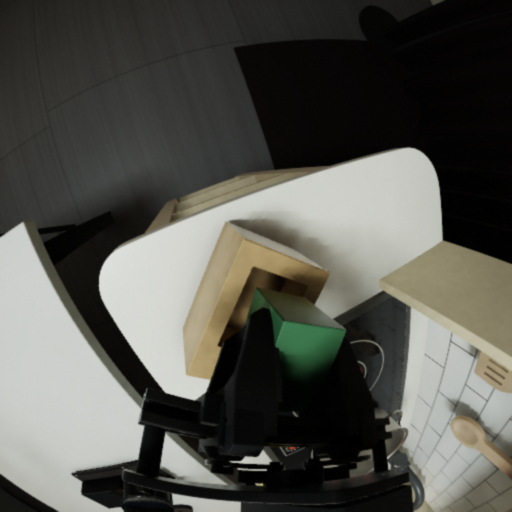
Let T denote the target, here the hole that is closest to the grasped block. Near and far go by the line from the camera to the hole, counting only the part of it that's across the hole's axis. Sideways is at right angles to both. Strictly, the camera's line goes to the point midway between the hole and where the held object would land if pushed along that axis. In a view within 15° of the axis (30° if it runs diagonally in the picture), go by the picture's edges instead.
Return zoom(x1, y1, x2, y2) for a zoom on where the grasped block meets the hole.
zoom(150, 220, 330, 400)
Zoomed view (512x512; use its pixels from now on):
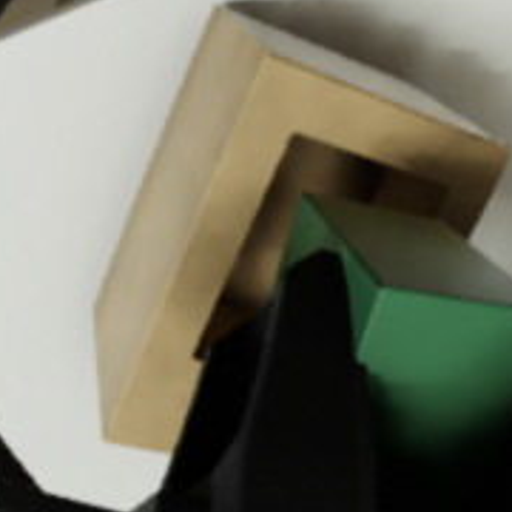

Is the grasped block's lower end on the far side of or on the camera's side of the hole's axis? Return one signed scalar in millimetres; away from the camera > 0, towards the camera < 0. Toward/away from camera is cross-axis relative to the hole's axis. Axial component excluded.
4.8

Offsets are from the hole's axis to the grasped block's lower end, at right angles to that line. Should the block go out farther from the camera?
No

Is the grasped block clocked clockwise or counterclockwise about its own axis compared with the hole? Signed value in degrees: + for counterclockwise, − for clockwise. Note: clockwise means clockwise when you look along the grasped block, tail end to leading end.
6

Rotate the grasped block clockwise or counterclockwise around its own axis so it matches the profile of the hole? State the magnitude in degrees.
6 degrees clockwise

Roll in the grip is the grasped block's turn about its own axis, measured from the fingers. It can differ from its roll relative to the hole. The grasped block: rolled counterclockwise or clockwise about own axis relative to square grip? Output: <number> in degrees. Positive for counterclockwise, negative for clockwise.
7

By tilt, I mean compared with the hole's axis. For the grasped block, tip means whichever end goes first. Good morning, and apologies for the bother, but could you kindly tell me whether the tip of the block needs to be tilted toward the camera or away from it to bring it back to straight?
Toward

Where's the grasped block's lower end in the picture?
(339, 310)

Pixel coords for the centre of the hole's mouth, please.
(321, 275)

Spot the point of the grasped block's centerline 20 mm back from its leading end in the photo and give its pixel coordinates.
(379, 369)

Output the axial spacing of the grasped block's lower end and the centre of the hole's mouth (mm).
4.8

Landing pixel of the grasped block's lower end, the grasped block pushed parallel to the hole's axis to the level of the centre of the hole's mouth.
(331, 296)
